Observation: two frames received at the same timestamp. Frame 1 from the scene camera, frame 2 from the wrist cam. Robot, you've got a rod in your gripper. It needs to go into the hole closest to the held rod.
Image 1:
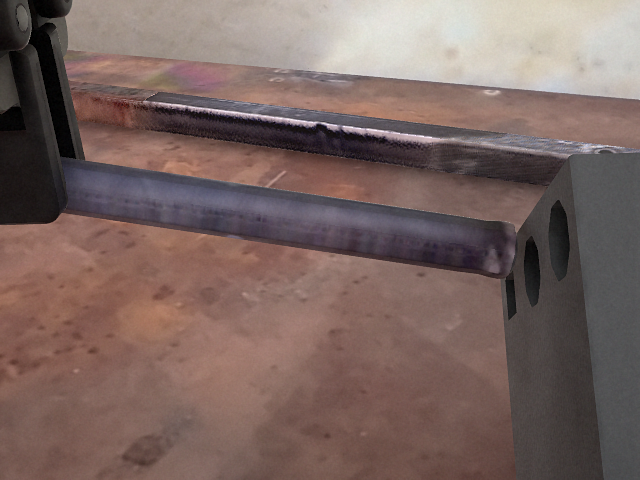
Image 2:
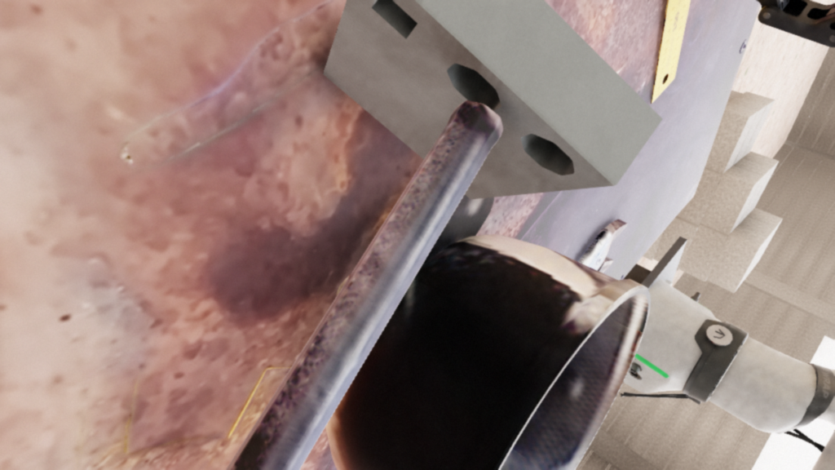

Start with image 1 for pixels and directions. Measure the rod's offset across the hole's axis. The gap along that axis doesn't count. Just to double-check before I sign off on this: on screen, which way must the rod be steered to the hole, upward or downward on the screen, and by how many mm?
Downward, 4.5 mm

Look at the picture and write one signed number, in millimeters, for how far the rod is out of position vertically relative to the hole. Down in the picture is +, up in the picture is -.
-4.5 mm

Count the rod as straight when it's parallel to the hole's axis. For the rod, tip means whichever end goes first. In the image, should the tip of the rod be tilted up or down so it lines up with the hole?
up

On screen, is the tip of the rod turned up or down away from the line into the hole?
down

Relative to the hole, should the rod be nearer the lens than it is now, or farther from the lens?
Farther

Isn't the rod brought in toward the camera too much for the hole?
Yes
